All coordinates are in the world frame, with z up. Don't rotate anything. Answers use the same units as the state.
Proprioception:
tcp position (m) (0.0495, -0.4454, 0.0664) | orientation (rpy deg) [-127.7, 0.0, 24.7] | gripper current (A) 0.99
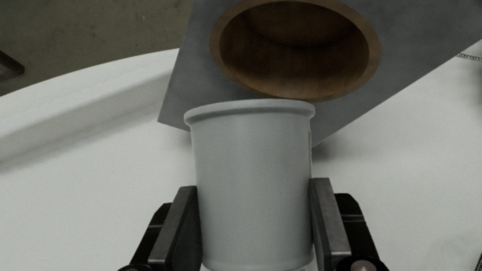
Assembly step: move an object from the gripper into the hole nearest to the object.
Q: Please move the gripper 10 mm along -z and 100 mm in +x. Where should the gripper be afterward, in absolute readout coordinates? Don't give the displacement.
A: (0.1495, -0.4454, 0.0564)
